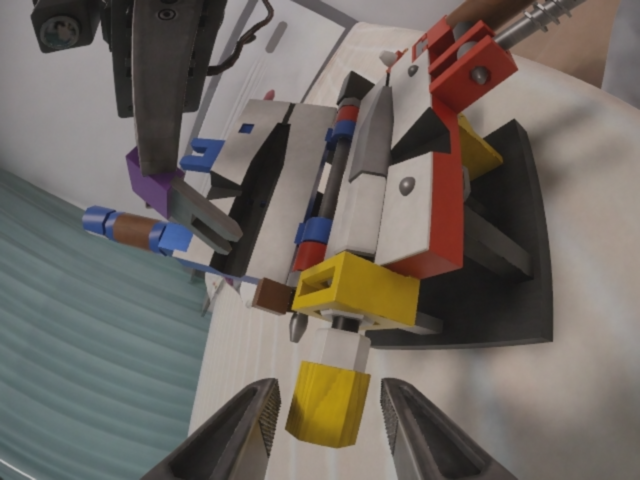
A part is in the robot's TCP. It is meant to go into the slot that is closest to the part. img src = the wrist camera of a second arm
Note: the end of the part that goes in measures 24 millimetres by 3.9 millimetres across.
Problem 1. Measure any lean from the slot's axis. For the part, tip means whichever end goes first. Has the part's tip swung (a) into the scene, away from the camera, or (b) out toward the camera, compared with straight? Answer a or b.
b

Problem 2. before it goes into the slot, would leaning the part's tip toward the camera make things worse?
yes

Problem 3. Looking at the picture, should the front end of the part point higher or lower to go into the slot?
higher

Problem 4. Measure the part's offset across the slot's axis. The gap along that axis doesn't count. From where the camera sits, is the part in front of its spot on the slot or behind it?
behind

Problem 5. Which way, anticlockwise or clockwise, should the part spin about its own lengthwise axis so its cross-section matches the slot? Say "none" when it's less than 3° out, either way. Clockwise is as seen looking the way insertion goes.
none
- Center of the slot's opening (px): (314, 283)
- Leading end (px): (234, 245)
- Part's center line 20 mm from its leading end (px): (185, 207)
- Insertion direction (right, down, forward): [0.87, 0.37, 0.33]
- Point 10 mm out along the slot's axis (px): (286, 272)
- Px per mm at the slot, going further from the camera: 1.1
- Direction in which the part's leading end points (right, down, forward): [0.77, 0.60, 0.21]
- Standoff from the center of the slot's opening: 27 mm
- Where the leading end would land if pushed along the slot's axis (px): (310, 275)
